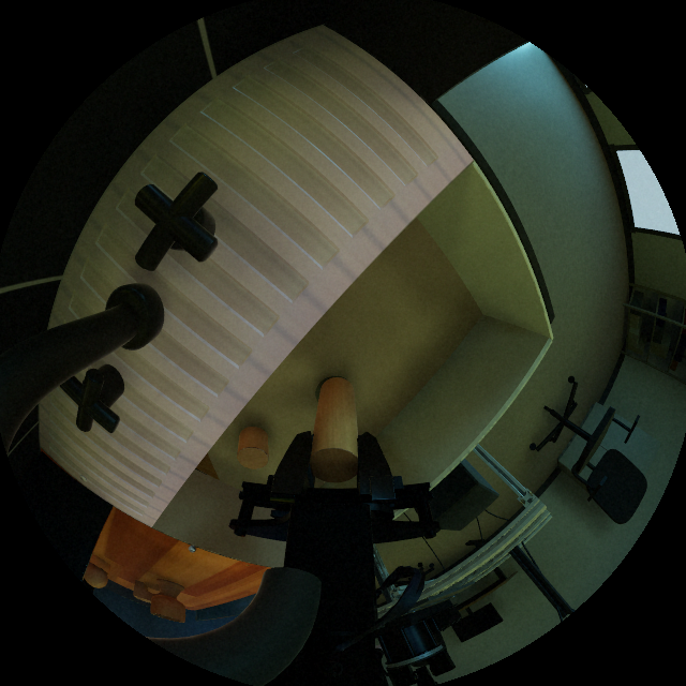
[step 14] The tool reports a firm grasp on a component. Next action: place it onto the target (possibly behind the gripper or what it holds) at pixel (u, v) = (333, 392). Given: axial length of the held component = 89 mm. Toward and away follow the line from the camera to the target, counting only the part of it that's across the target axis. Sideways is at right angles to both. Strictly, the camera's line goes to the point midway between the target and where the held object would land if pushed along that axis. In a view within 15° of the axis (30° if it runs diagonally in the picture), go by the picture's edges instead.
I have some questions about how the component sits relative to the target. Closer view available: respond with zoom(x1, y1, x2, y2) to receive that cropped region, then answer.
zoom(280, 310, 430, 460)
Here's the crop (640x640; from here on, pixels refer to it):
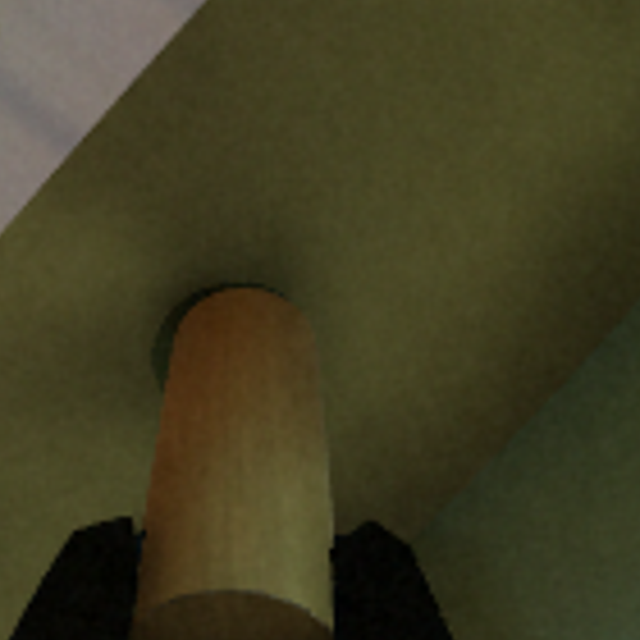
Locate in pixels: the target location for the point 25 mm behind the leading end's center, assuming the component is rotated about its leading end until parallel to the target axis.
[278, 417]
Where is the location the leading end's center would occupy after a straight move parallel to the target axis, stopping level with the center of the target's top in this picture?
[232, 327]
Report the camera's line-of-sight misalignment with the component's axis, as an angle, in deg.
29
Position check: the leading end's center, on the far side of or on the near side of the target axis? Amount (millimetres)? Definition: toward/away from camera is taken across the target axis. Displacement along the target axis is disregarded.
5.8 mm to the near side
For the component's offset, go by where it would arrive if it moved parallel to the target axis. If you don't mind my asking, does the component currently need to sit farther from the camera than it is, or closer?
farther
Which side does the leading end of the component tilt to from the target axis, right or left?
Right
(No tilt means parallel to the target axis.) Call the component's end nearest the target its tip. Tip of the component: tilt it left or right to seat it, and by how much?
Left by 13°
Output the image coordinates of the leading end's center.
[245, 351]
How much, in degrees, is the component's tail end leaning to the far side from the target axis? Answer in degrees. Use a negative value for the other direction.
-7
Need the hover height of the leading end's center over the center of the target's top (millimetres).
10.8
